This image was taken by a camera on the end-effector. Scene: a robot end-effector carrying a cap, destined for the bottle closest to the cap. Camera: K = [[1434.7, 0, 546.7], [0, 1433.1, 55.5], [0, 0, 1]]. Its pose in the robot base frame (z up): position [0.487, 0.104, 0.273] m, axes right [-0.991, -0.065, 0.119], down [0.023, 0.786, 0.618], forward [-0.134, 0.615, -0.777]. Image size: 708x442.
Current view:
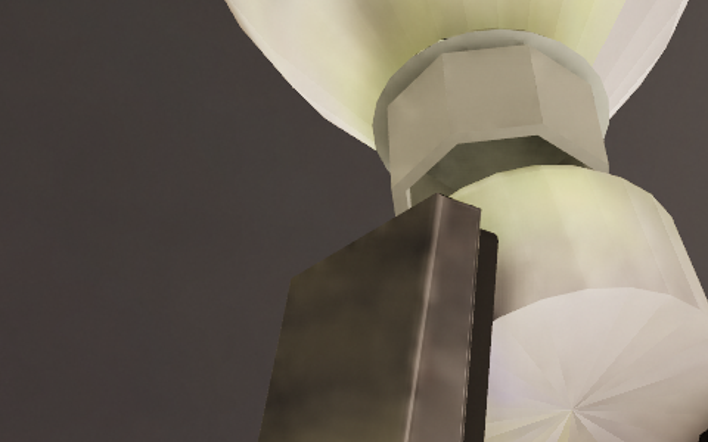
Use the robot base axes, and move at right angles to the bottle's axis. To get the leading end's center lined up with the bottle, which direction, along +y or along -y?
+y

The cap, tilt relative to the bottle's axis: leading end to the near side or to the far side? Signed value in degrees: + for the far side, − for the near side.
1

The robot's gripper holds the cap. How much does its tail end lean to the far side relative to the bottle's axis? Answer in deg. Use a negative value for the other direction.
-1

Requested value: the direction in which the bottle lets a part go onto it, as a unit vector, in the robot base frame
[0.00, 0.00, -1.00]

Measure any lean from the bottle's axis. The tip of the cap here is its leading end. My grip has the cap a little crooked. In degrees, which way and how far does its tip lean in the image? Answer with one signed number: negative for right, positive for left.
8°

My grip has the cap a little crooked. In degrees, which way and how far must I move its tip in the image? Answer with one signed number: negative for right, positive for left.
-8°

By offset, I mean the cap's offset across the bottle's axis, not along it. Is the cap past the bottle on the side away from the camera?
No

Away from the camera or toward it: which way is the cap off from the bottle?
toward

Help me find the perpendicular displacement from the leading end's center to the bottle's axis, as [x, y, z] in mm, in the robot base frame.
[0.5, 5.4, 0.0]

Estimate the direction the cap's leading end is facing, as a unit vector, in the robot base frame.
[0.13, 0.04, -0.99]

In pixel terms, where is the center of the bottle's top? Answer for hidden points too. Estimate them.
(501, 209)

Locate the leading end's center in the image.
(524, 274)

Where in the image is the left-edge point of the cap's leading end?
(375, 311)

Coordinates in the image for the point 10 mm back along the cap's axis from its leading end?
(552, 353)

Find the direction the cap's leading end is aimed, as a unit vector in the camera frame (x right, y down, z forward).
[-0.25, -0.57, 0.78]

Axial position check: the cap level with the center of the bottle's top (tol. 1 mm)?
no

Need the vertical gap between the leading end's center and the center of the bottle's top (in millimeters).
14.1

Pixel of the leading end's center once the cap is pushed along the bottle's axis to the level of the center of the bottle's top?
(509, 169)
